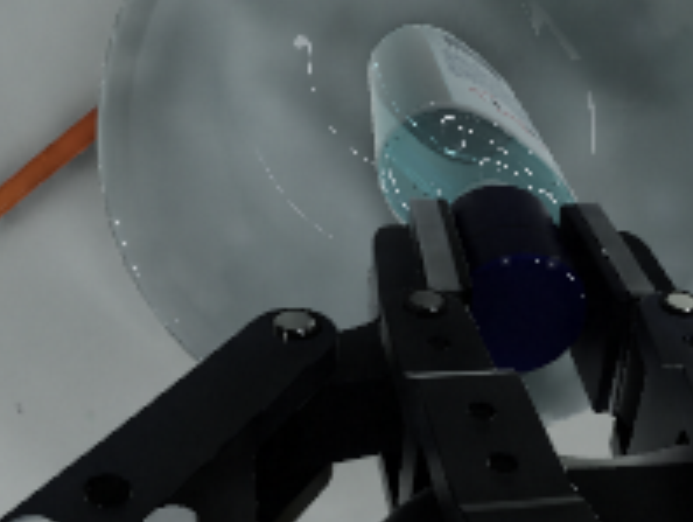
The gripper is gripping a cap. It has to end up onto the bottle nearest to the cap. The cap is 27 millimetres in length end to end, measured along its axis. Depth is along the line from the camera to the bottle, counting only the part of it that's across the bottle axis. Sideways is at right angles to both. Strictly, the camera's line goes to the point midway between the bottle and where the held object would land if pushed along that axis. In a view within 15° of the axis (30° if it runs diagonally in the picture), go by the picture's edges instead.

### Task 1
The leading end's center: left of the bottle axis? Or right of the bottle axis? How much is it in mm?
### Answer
1 mm left
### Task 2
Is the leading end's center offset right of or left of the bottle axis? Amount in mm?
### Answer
1 mm left
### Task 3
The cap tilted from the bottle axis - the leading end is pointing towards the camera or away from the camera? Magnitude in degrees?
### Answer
5 deg towards
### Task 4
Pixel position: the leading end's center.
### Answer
(493, 239)
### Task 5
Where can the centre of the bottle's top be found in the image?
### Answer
(488, 214)
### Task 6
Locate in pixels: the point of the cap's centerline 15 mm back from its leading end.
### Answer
(506, 282)
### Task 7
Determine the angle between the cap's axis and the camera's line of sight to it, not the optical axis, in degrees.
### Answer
32
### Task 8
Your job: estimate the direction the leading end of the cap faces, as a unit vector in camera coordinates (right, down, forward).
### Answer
[0.02, -0.42, 0.91]
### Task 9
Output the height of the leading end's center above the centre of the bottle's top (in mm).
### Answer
11
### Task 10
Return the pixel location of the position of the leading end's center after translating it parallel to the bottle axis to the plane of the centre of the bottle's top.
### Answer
(485, 216)
